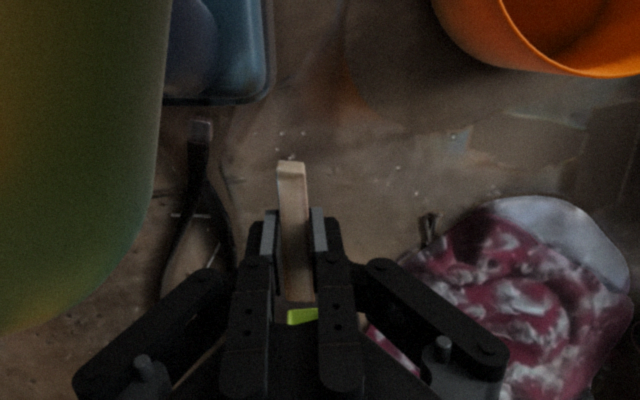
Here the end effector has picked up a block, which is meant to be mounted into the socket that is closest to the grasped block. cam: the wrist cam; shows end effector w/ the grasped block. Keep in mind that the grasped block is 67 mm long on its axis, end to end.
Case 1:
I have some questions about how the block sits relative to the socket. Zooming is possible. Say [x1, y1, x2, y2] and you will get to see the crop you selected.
[120, 110, 410, 400]
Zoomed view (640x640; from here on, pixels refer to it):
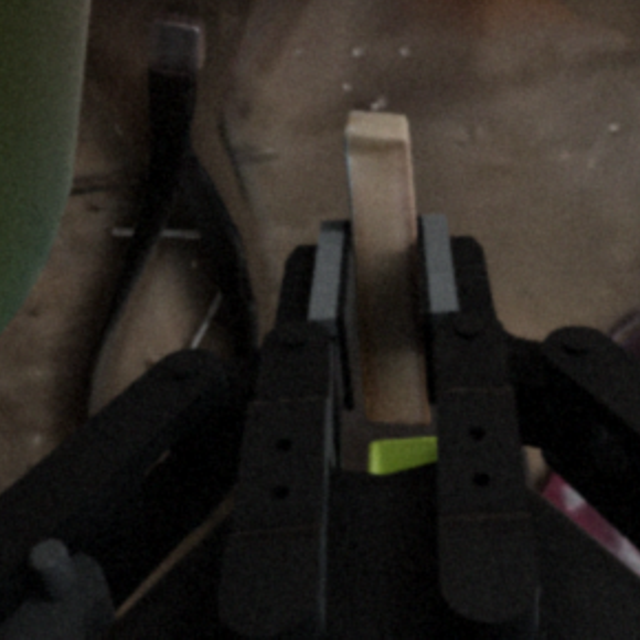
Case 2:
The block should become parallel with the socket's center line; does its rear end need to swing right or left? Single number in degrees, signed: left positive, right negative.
6
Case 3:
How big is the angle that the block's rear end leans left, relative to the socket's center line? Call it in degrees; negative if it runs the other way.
-6
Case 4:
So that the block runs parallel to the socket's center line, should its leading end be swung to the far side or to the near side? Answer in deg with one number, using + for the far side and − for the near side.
-1
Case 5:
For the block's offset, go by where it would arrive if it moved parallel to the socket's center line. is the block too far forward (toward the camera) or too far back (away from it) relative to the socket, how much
too far back, 1.7 mm
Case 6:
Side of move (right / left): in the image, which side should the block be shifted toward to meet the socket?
Right
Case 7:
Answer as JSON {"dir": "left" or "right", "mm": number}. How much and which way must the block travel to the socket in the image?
{"dir": "right", "mm": 0.8}
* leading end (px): (399, 406)
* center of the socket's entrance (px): (413, 469)
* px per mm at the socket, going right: 4.4
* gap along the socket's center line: 15.7 mm
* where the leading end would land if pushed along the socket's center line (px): (409, 466)
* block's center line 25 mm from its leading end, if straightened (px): (381, 307)
